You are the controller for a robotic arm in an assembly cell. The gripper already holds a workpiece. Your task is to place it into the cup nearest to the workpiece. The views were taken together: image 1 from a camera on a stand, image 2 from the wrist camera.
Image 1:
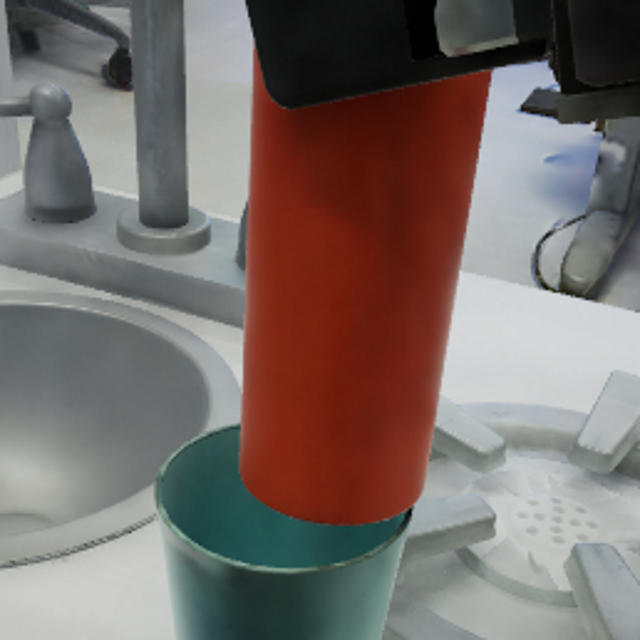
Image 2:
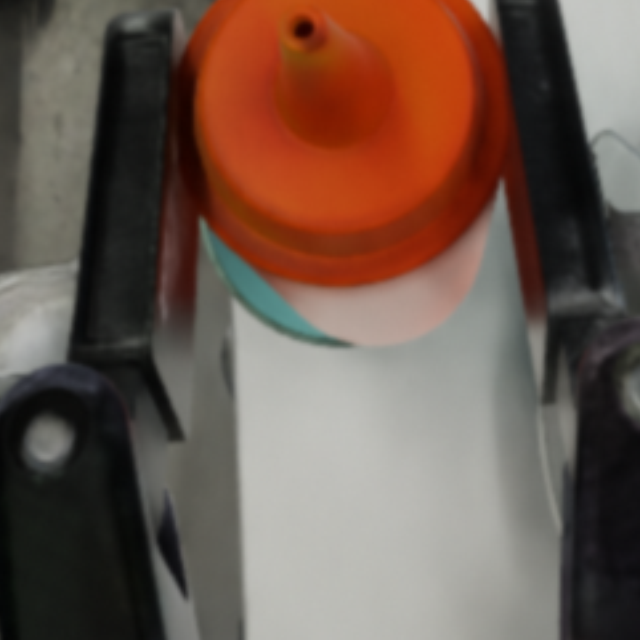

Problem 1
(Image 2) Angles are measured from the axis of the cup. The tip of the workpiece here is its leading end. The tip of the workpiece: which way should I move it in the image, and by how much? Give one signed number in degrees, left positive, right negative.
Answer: -3.7°

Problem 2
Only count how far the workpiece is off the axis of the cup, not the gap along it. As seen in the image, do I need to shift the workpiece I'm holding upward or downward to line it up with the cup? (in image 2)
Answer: upward

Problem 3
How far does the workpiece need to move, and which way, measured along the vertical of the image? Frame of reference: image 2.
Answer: 6.7 mm toward the top

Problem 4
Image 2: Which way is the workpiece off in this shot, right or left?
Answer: It's off to the right.
